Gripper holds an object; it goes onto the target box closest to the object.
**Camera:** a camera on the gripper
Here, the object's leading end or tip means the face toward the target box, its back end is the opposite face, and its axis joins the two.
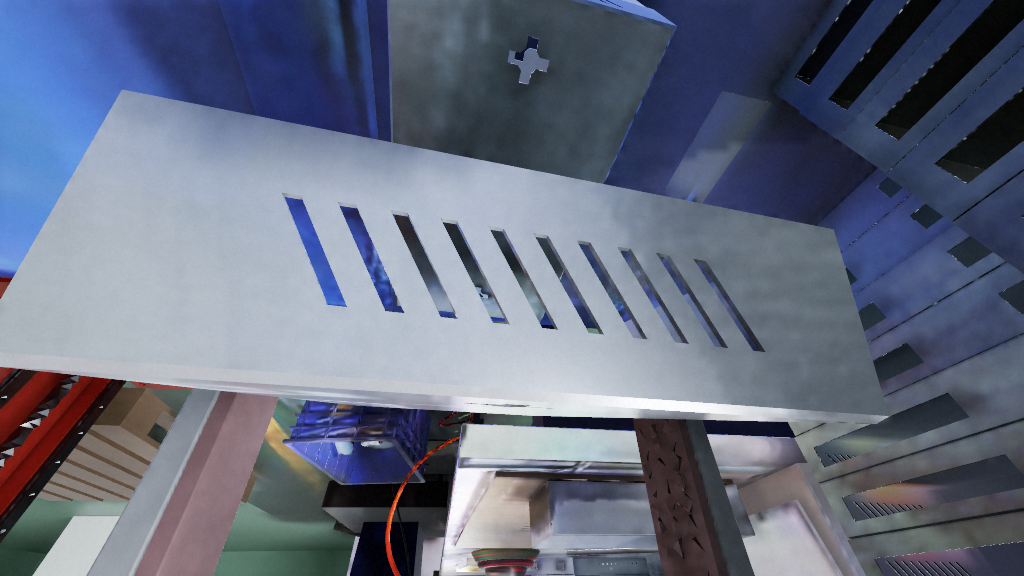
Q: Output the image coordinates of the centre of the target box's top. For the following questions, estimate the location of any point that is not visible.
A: (493, 209)
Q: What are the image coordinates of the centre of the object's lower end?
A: (471, 322)
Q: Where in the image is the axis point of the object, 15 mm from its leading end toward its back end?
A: (467, 367)
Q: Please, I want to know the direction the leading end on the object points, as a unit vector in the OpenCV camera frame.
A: [0.05, -0.94, 0.34]
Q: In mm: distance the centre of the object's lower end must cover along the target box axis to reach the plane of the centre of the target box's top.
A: 66.4 mm
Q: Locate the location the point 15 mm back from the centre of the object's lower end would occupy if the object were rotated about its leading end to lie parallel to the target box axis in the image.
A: (468, 361)
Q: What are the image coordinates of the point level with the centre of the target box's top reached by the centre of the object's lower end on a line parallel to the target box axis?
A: (479, 208)
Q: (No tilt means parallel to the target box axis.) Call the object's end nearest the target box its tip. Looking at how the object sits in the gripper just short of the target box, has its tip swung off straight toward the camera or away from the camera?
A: Its tip has swung 23° toward the camera.
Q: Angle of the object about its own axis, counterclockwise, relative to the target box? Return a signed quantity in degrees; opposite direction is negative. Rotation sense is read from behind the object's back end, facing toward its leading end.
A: -1
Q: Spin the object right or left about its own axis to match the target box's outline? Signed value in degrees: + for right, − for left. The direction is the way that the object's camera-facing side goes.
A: -1
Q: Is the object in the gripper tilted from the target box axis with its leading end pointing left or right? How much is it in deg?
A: 2 degrees right
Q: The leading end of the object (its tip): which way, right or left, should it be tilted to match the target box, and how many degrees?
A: Left, 2°
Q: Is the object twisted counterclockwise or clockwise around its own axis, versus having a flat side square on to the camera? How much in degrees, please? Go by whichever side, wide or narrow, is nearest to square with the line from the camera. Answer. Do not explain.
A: 6 degrees clockwise
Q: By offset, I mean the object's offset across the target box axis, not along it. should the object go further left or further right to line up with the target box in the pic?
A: further right
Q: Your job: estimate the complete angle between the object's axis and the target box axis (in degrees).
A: 23
